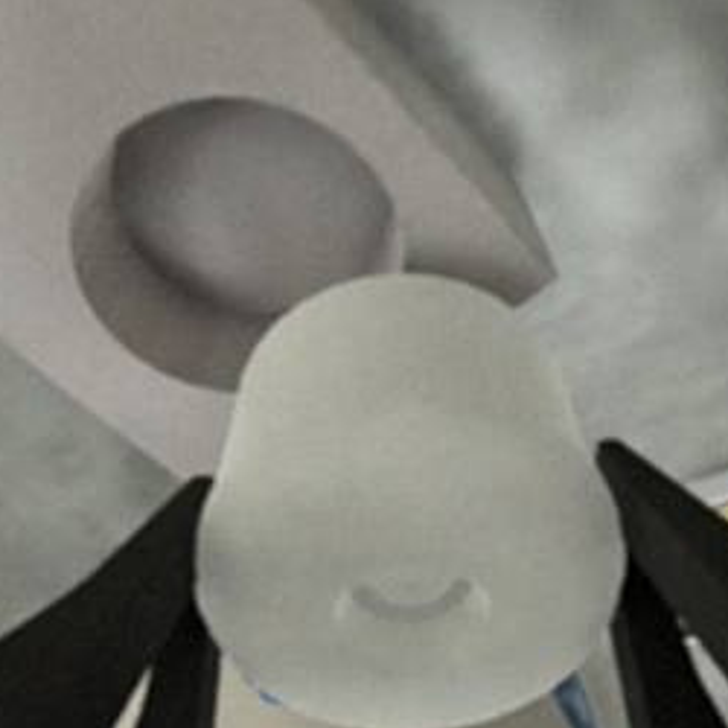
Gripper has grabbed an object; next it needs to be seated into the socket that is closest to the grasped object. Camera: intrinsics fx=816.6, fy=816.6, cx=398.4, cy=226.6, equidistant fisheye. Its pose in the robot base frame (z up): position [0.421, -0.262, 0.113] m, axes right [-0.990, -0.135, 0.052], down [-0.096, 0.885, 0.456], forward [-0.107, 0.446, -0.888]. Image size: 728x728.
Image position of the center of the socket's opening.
(232, 260)
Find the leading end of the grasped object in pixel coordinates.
(401, 426)
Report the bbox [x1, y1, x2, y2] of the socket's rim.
[69, 96, 403, 394]
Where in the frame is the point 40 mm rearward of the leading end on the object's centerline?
(410, 584)
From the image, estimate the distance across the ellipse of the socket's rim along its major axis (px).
336 px
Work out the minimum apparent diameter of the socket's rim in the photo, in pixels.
292 px
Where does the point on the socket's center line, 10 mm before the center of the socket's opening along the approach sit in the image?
(224, 290)
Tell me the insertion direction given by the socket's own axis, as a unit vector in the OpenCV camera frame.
[-0.05, -0.46, 0.89]
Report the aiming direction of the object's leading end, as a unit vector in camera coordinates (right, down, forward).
[-0.03, -0.32, 0.95]
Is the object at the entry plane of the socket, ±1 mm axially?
No
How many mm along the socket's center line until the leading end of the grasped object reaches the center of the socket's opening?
15.2 mm
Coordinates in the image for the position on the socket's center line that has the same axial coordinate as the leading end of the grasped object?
(220, 307)
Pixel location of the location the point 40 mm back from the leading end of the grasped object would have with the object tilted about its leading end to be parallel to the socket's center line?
(417, 612)
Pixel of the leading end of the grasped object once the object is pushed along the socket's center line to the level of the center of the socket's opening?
(397, 373)
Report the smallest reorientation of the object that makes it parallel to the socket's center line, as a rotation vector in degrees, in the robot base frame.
[-8, -3, 0]
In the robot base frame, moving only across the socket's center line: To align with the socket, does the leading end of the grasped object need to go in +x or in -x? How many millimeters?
+x, 31.7 mm
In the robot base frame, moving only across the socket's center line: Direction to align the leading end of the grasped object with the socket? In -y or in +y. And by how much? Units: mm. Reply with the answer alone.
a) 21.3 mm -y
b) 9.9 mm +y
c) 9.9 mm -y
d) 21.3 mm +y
a
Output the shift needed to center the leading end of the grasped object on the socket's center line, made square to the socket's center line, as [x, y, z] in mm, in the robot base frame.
[31.7, -21.3, 0.0]
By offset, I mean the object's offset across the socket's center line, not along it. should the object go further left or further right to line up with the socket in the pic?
further left
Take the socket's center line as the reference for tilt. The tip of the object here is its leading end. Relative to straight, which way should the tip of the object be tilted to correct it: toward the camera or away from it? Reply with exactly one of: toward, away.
toward
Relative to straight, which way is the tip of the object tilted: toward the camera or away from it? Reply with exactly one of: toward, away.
away
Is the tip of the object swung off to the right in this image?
Yes.
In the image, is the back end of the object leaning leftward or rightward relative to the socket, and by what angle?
Leftward, 2°
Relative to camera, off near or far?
Far
